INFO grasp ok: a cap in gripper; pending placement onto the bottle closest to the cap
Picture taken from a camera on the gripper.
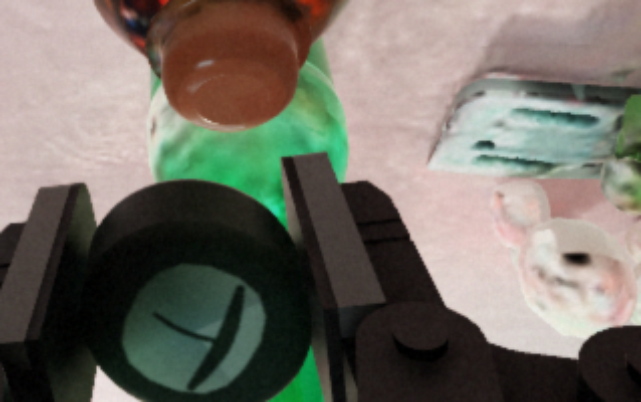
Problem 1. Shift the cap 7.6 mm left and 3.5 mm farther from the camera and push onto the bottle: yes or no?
No. That move goes the wrong way. Tilt the cap's tail end 27.7° farther from the camera, pivoting on its leading end. Move the cap 7.6 mm right and 3.5 mm farther from the camera. Then push it straight on.
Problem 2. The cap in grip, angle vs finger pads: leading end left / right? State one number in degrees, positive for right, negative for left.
0.5
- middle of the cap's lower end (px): (192,264)
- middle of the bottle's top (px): (231,100)
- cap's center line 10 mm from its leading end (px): (192,304)
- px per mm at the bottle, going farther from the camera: 3.6
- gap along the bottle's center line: 35.9 mm
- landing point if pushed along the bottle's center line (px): (189,89)
